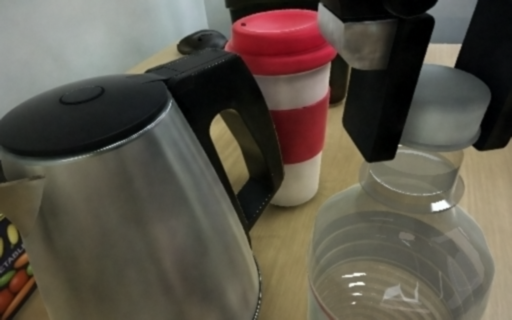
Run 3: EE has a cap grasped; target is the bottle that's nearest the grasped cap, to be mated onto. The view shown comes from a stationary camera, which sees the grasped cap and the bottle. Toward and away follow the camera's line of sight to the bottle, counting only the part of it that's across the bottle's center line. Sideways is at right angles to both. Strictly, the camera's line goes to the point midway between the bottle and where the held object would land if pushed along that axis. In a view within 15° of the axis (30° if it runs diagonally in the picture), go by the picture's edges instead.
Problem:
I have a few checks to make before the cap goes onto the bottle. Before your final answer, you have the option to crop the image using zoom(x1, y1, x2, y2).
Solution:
zoom(300, 40, 500, 240)
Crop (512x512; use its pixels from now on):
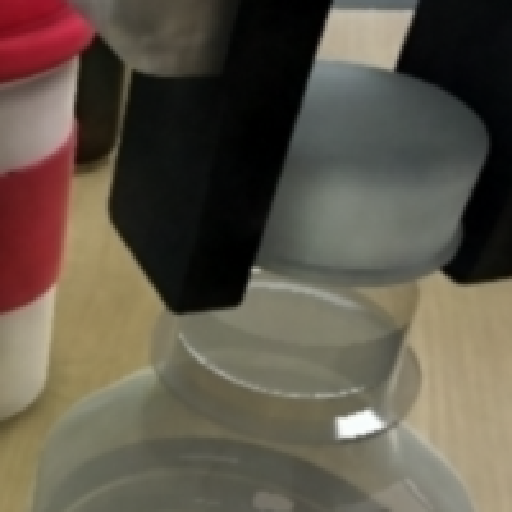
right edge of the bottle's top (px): (405, 350)
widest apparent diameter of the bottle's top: 232 px
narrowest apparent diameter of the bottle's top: 125 px
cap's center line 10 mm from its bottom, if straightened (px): (328, 126)
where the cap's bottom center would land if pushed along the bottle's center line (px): (286, 317)
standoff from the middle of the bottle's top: 15 mm
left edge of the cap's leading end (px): (177, 181)
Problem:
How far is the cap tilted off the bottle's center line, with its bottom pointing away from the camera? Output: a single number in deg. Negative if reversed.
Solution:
0.8
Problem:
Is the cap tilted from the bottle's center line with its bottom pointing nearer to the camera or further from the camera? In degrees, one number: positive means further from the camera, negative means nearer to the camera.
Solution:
0.8
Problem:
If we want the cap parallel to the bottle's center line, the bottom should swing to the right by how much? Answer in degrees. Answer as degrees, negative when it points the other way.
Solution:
5.0
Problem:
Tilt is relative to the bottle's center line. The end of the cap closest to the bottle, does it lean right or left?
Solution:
It leans left.
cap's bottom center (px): (310, 209)
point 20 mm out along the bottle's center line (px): (317, 179)
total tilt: 5.1°
